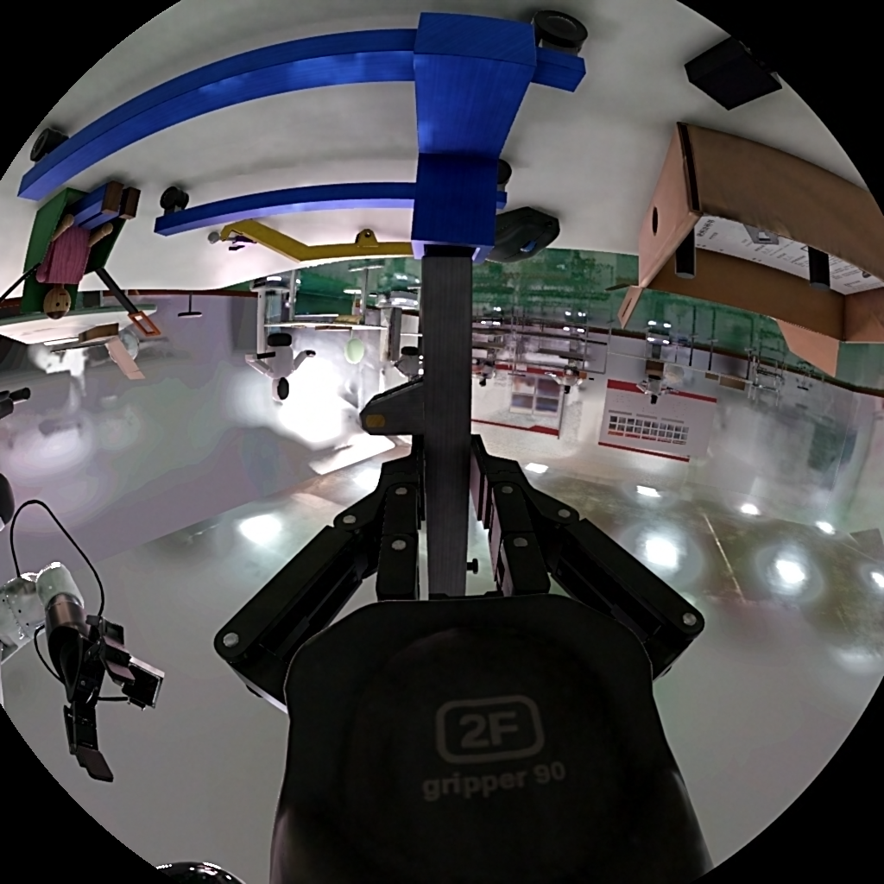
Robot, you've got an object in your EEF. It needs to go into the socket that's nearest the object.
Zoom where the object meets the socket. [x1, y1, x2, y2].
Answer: [290, 190, 540, 440]
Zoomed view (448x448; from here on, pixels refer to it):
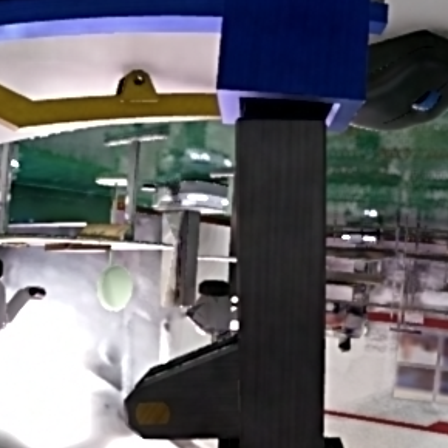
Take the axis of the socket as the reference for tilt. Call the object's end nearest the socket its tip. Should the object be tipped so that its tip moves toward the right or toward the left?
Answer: Its tip should move toward the right.
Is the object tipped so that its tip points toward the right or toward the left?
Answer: Its tip points toward the left.
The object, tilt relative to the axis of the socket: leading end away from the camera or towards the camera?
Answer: Towards
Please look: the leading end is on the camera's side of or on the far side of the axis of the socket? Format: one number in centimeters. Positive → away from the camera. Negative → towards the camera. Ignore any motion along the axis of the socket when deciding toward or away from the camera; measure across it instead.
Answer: -0.19
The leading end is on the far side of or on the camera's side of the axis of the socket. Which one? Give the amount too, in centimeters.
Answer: Camera's side, 0.19 cm
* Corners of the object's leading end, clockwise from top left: (235, 116), (326, 117), (317, 132), (236, 131)
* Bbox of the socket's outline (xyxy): [241, 97, 337, 126]
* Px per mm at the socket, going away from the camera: 1.1
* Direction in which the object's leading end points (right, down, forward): [0.00, -0.95, -0.33]
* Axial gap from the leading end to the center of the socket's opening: 0.38 cm
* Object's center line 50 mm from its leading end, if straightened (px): (265, 332)
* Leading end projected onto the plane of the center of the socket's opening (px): (279, 109)
